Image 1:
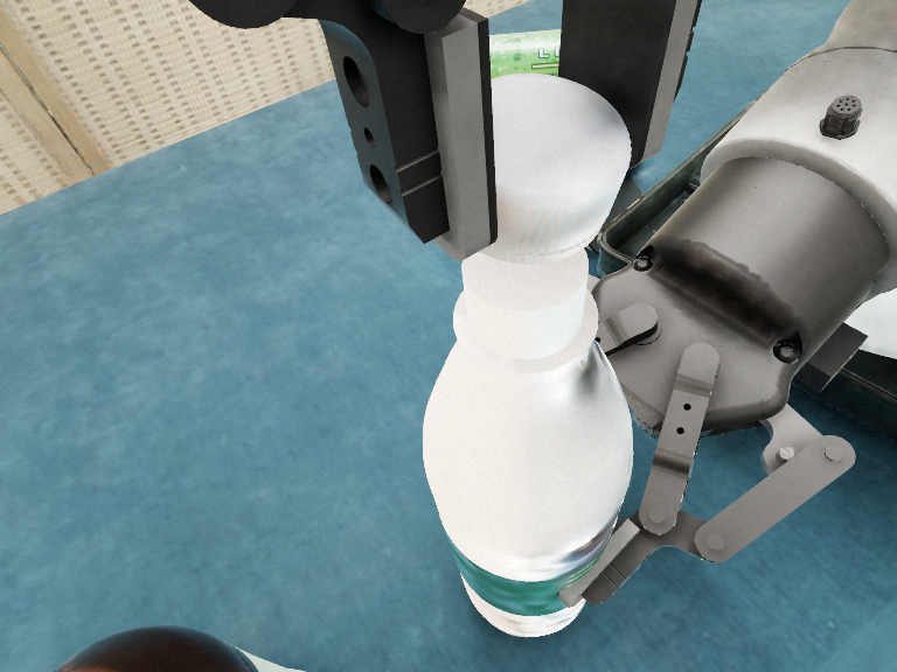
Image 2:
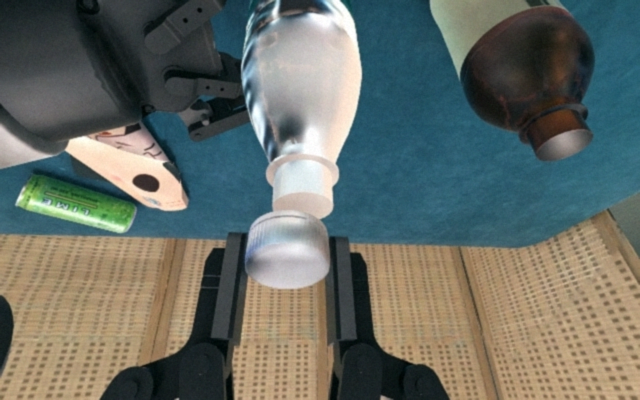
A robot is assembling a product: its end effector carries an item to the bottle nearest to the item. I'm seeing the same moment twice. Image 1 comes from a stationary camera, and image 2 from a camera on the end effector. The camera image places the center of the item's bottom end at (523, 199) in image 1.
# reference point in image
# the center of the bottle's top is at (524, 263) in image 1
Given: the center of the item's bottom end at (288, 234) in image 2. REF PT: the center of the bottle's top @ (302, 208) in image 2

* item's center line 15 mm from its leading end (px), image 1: (534, 139)
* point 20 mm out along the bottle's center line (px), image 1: (524, 179)
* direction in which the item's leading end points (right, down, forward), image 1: [-0.02, 0.49, 0.87]
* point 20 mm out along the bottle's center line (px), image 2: (303, 254)
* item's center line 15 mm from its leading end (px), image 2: (287, 266)
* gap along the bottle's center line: 8.6 mm
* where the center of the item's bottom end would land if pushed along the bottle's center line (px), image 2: (289, 216)
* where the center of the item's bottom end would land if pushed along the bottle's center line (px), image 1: (523, 233)
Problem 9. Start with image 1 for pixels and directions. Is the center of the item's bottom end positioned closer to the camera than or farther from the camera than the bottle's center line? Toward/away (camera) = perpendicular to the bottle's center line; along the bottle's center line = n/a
farther
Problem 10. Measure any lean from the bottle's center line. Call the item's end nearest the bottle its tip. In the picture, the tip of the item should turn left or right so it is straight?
right
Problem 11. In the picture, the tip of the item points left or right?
left
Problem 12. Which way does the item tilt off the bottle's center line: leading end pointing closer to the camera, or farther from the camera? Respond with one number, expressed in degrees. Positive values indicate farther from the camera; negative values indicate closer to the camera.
8
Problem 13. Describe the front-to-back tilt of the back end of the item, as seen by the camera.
Leaning toward the camera
